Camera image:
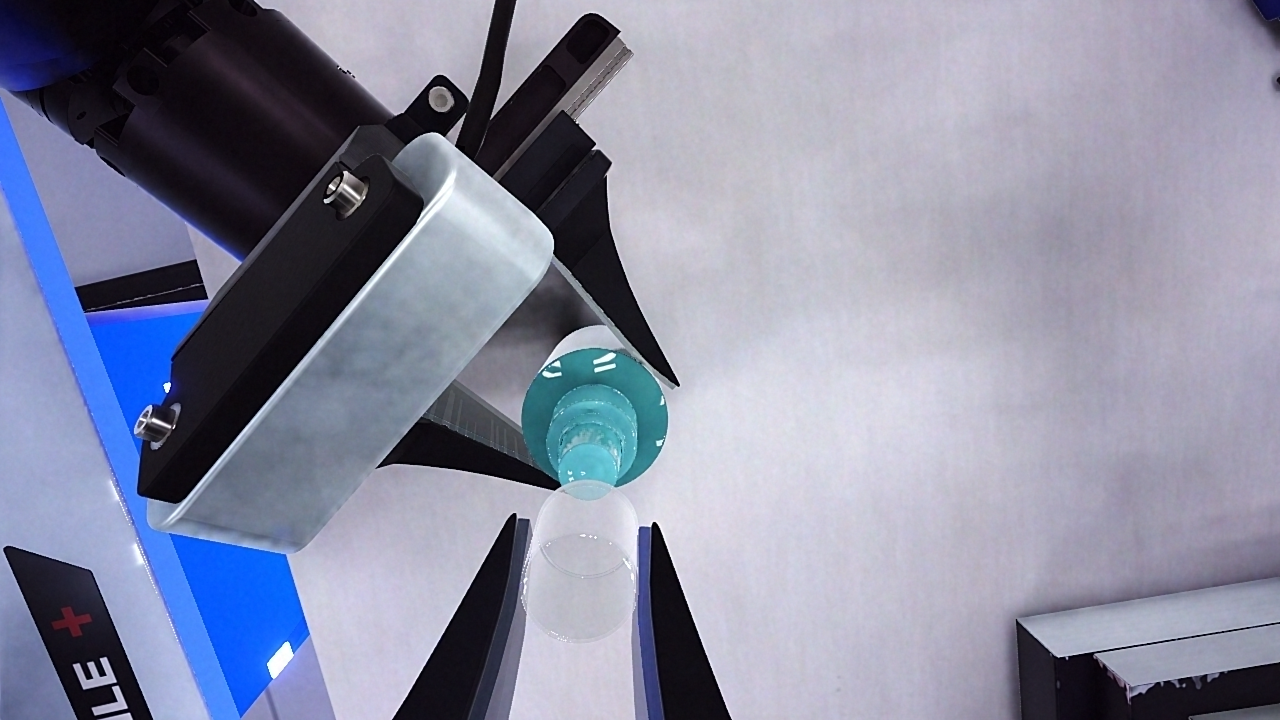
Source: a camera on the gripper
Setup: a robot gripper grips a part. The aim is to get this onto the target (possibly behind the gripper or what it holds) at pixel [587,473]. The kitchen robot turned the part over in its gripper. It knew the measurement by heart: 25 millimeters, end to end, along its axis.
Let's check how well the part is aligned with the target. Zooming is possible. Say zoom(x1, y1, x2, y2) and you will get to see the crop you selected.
zoom(430, 400, 670, 640)
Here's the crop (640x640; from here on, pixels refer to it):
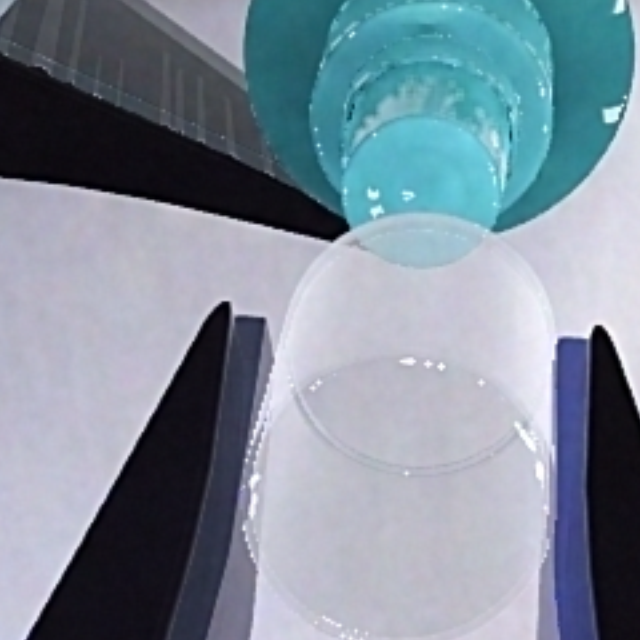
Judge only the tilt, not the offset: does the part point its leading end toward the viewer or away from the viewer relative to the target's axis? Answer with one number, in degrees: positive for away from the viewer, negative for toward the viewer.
+3
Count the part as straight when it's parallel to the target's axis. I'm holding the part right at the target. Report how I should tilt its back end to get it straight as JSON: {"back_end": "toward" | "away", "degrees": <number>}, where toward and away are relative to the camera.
{"back_end": "away", "degrees": 3}
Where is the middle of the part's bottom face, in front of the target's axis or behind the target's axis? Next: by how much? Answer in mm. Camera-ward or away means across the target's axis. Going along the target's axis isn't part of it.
2 mm behind
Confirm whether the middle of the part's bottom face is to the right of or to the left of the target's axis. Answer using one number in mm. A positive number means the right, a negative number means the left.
+2
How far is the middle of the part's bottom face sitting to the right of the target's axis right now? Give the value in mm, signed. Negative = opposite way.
+2
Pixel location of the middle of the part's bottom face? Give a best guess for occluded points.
[420, 344]
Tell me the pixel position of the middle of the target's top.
[421, 195]
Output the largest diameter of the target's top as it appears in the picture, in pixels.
163
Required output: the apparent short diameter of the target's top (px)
154
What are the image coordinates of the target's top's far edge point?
[410, 271]
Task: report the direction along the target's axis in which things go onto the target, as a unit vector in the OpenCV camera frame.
[-0.03, -0.17, 0.99]
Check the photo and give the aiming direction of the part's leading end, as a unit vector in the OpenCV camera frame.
[-0.03, -0.12, 0.99]
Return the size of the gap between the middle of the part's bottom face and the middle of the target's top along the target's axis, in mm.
25
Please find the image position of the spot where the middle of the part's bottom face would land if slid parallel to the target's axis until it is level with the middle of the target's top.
[436, 223]
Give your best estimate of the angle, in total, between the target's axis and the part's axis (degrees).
3
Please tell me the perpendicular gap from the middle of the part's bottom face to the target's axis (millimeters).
3
